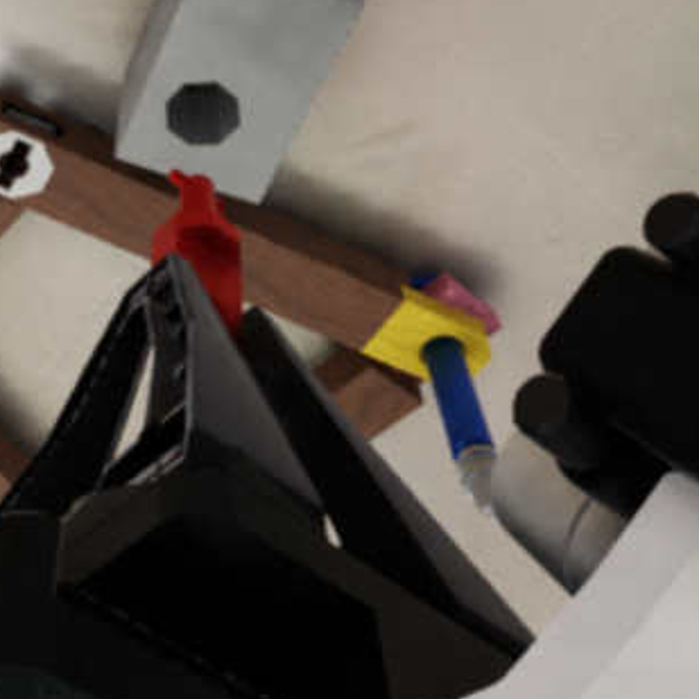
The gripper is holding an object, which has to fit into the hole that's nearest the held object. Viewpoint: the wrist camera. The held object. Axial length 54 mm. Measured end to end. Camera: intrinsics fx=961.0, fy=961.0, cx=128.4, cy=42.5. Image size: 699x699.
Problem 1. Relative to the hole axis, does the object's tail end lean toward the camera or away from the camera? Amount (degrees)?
0 deg

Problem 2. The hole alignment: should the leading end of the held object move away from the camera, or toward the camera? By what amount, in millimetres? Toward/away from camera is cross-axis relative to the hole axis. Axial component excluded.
Away, 1.7 mm

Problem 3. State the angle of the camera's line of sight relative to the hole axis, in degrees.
32 deg

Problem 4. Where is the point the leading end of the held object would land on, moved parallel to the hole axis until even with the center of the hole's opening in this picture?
(196, 108)

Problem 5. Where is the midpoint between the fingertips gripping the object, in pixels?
(200, 306)

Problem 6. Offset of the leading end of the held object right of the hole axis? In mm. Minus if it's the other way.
-1.6

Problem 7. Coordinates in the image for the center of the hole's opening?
(202, 114)

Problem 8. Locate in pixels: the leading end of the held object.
(197, 184)

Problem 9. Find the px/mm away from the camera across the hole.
3.2

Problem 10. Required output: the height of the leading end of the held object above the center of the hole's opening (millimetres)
33.3 mm

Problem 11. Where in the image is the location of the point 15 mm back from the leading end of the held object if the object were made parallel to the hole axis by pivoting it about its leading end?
(198, 226)
